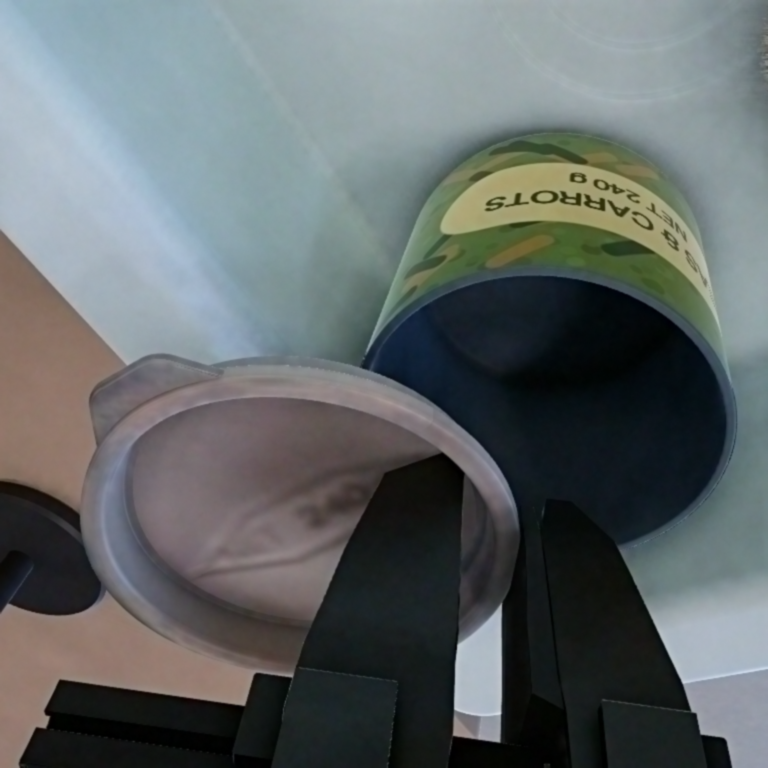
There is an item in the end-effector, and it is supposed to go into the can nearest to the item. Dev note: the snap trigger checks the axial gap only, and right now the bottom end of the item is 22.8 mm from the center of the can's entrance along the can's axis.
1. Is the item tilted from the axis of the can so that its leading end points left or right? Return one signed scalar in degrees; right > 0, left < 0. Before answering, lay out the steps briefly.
Leading end at (306, 505)
10 mm back along its center line: (299, 556)
If it were straight, that would be at (287, 553)
The difference has a component of 11.6 px right
At about 6.82 px/mm, that's 11.6 / 6.82 = 1.7 mm
Its tail end leans asin(1.7 / 10) = 10° that way, so its leading end points left
=> -10
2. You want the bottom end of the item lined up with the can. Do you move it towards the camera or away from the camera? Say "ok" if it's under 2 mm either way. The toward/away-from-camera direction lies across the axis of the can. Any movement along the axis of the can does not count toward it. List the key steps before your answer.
Leading end at (306, 505), can at (535, 432)
Gap along the axis ≈ 22.8 mm
Pushed straight in, it lands at (341, 414)
Its miss has a component of 28.7 px away from the camera
Scale that way ≈ 4.44 px/mm
Offset = 28.7 / 4.44 = 6.5 mm
=> Towards
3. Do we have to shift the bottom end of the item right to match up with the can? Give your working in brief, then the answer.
Leading end at (306, 505), can at (535, 432)
Gap along the axis ≈ 22.8 mm
Pushed straight in, it lands at (341, 414)
Its miss has a component of 192.9 px left
Scale that way ≈ 5.81 px/mm
Offset = 192.9 / 5.81 = 33.2 mm
=> Yes
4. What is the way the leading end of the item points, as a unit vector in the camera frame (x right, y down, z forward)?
[0.03, -0.62, 0.78]
